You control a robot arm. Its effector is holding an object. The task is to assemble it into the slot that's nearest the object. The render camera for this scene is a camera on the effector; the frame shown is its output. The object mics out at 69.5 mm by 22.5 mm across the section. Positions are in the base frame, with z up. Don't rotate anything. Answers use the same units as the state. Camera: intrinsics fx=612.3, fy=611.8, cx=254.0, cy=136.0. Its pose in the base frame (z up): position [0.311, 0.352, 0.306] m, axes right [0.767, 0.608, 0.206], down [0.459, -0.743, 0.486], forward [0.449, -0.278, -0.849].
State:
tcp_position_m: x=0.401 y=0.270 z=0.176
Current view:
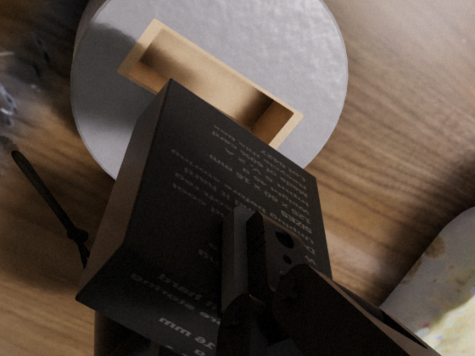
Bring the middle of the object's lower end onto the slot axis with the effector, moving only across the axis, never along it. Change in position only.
x=-0.003 y=0.005 z=0.000
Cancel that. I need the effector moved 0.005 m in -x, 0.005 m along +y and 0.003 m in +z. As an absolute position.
x=0.396 y=0.275 z=0.179
